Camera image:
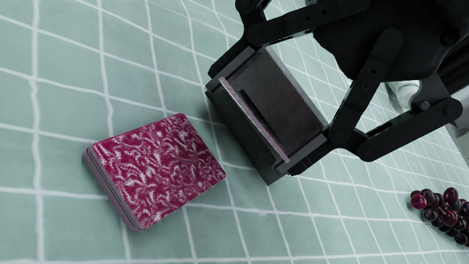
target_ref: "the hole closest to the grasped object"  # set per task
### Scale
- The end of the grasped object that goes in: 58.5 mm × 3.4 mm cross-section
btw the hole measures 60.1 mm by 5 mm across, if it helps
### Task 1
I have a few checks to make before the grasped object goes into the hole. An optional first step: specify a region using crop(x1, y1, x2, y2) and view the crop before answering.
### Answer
crop(140, 20, 340, 220)
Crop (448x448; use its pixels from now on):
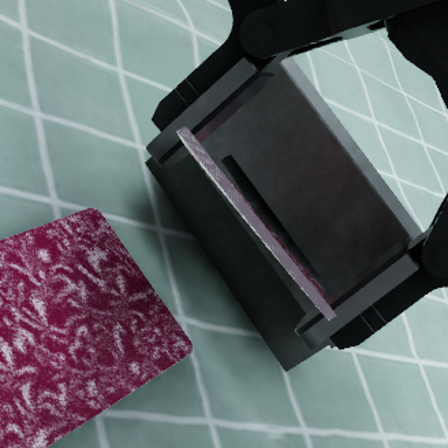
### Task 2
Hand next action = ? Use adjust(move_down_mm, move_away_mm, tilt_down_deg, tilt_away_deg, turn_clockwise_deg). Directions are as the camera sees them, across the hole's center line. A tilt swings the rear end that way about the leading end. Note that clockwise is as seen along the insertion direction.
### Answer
adjust(2.4, -0.3, 0, 16, 4)
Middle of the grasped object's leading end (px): [262, 224]
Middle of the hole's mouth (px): [275, 228]
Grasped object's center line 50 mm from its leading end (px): [259, 223]
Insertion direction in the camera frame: [0.32, -0.11, 0.94]
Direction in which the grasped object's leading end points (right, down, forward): [0.07, -0.02, 1.00]
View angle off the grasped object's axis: 1 degree
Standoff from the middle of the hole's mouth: 12.2 mm
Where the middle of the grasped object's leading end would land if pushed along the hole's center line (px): [272, 221]
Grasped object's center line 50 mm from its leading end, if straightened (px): [213, 240]
